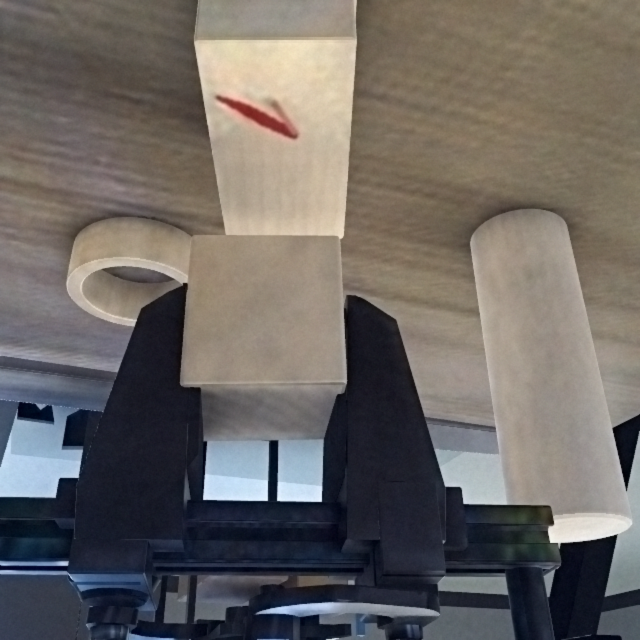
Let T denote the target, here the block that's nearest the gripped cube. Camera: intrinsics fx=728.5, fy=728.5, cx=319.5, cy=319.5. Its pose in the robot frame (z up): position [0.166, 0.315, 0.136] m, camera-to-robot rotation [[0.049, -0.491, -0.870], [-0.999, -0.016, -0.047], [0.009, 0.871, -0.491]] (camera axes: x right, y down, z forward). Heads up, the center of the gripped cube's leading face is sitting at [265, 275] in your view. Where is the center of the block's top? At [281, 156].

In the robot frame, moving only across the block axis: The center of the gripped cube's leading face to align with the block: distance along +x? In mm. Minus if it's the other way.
10.3
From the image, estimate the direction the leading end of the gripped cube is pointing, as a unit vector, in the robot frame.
[0.00, 0.00, -1.00]
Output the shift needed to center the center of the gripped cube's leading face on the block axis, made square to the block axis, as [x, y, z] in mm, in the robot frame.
[10.3, -2.8, 0.0]
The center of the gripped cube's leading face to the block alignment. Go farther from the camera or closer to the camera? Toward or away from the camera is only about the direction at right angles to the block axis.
closer
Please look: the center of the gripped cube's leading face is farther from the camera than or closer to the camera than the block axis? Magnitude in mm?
farther, 10.4 mm
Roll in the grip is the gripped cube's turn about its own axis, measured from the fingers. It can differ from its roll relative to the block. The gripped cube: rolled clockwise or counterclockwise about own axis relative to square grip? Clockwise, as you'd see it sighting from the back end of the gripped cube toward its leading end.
counterclockwise
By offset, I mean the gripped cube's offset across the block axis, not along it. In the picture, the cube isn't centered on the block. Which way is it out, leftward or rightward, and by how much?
Leftward, 2.6 mm
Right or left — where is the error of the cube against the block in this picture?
Left
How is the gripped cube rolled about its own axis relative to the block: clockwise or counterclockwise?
clockwise
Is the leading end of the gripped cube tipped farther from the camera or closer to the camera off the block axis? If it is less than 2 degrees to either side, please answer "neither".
neither
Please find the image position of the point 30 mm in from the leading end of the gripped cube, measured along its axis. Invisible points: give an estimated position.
[260, 410]
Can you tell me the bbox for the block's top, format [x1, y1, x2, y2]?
[191, 38, 359, 240]
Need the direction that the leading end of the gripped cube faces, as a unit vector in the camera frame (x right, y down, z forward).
[-0.01, -0.87, 0.49]
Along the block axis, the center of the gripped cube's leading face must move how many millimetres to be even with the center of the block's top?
23.2 mm
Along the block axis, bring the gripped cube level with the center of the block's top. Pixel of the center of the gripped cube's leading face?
[268, 188]
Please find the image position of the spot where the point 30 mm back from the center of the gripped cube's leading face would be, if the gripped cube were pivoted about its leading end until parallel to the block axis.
[260, 410]
